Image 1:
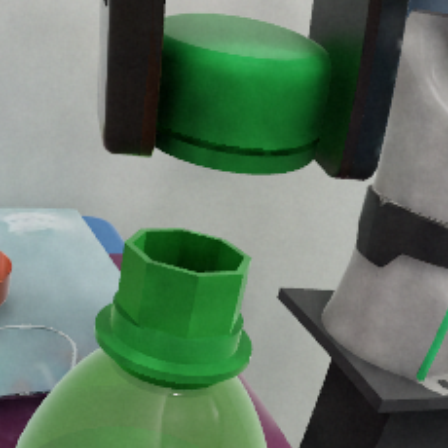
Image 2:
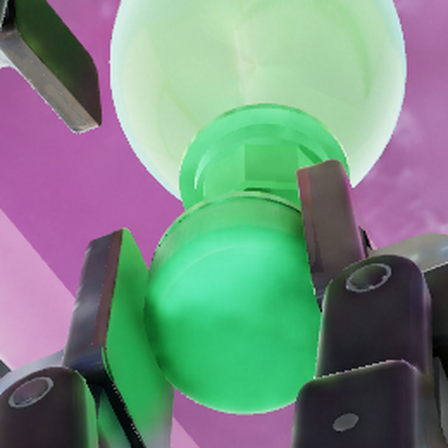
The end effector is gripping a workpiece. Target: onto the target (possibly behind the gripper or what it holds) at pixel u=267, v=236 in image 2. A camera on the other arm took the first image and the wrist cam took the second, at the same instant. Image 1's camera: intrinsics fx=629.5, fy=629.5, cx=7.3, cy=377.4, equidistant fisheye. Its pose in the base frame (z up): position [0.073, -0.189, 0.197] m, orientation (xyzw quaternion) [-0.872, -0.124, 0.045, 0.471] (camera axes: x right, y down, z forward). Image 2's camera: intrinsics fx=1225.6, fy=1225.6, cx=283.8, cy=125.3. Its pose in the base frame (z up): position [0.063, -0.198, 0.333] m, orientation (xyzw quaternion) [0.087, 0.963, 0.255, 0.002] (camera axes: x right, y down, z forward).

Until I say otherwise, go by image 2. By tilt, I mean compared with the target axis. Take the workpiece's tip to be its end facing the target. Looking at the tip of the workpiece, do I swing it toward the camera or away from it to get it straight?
Toward

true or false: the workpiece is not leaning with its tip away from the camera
false

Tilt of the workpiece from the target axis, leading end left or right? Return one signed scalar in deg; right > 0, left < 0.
0

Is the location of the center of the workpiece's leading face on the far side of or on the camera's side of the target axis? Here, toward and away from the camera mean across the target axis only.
Camera's side

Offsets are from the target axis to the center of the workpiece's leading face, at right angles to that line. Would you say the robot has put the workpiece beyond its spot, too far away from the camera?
No

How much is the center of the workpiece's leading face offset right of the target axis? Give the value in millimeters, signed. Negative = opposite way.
-3.8

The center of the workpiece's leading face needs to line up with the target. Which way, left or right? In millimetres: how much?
3.8 mm right
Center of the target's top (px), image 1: (189, 249)
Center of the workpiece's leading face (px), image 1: (226, 130)
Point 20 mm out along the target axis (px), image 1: (205, 145)
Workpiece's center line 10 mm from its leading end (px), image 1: (233, 72)
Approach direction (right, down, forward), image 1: [-0.04, 0.83, 0.55]
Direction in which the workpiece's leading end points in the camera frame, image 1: [0.06, 0.68, 0.73]
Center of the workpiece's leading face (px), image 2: (246, 282)
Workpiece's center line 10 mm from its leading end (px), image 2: (245, 308)
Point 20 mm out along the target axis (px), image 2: (271, 307)
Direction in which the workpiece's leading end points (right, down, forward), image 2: [-0.03, -0.26, 0.96]
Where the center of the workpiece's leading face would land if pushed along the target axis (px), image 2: (244, 195)
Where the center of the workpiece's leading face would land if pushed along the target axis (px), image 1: (202, 270)

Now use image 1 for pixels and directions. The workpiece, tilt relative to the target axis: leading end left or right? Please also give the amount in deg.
1° right

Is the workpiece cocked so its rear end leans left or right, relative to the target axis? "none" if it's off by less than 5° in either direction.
none
